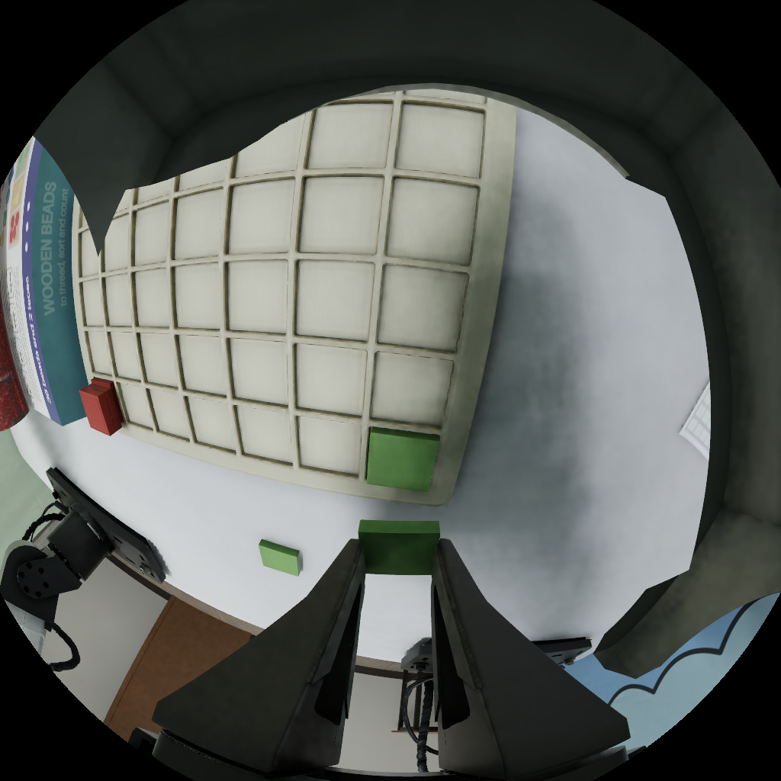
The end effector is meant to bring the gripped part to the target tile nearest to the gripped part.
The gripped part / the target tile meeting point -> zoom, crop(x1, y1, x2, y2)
crop(270, 360, 510, 600)
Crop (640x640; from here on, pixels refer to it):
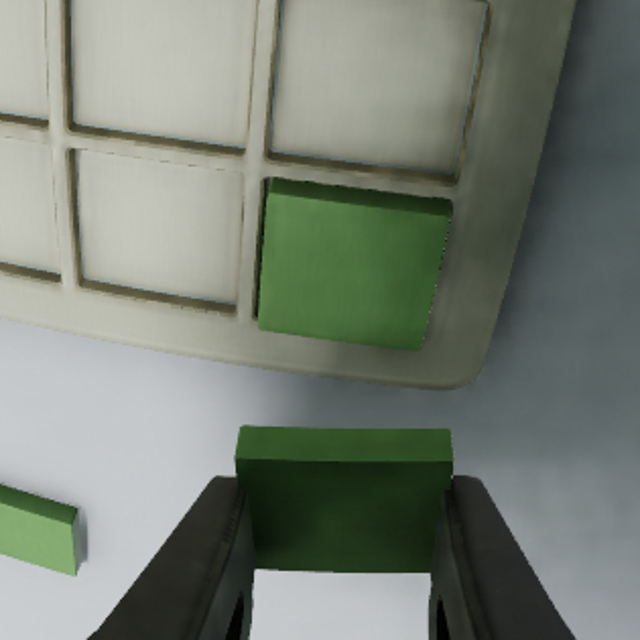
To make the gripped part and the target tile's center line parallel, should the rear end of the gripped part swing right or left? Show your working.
Leading end at x=344, y=490
10 mm back along its center line: x=342, y=553
If it were straight, that would be at x=338, y=553
The difference has a component of 4.5 px right
At about 8.42 px/mm, that's 4.5 / 8.42 = 0.5 mm
Its rear end leans asin(0.5 / 10) = 3° that way, so its leading end points left
So: left
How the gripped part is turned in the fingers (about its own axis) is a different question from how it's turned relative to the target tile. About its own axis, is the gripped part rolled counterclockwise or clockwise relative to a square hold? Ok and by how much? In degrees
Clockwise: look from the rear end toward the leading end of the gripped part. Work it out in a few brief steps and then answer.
Across its leading end, its midline runs from x=246, y=486 to x=442, y=489
Square in the fingers, that would run from x=246, y=485 to x=442, y=490
So it's rolled about 1° counterclockwise
So: 1° counterclockwise
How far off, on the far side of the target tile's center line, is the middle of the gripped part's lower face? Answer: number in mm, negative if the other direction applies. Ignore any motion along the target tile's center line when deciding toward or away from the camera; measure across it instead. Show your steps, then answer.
Leading end at x=344, y=490, target tile at x=348, y=278
Gap along the axis ≈ 26.6 mm
Pushed straight on, it lands at x=358, y=353
Its miss has a component of 73.5 px farther from the camera
Scale that way ≈ 5.11 px/mm
Offset = 73.5 / 5.11 = 14.4 mm
So: 14.4
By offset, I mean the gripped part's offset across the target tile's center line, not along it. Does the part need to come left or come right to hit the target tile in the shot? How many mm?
Left, 2.6 mm
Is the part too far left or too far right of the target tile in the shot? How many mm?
Right, 2.6 mm
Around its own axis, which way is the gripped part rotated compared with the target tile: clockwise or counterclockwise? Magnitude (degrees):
6° counterclockwise
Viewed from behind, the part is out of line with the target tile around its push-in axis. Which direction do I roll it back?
Clockwise
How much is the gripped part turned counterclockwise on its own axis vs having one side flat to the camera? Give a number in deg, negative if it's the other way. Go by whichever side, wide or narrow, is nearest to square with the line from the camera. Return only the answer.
1
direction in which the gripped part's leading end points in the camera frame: [0.05, -0.40, 0.91]
